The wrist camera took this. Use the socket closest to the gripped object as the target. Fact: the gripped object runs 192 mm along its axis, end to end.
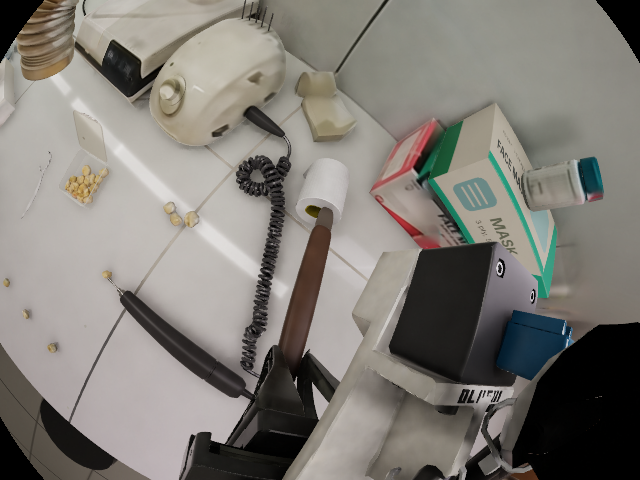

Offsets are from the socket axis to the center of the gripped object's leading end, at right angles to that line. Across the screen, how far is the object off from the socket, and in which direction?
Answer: 7.8 mm to the right

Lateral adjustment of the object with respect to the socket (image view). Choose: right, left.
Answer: Left

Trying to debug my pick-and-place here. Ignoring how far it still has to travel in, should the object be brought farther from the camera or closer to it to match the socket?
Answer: Farther
